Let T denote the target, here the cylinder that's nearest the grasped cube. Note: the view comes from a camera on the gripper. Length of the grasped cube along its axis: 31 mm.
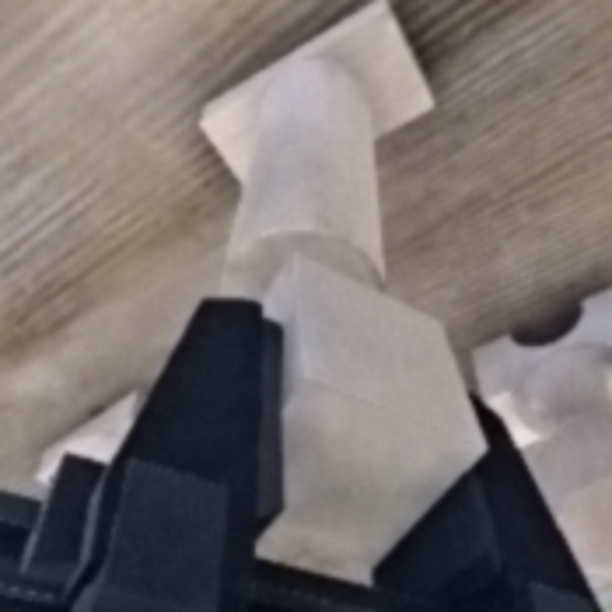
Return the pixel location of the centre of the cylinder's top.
[302, 301]
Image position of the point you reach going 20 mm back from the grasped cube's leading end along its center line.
[335, 431]
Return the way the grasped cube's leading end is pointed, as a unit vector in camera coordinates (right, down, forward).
[-0.11, -0.62, 0.78]
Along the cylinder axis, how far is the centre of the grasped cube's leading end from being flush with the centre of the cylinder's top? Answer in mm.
8.5 mm
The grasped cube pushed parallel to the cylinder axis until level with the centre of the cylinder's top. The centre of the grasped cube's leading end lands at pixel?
[326, 322]
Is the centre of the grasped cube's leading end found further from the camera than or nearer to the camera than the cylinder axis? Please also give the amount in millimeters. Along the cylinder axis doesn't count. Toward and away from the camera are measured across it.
4.2 mm further
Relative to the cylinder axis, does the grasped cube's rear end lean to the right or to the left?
right
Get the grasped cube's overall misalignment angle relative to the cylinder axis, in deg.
6
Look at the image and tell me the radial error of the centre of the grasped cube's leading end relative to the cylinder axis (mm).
6.1
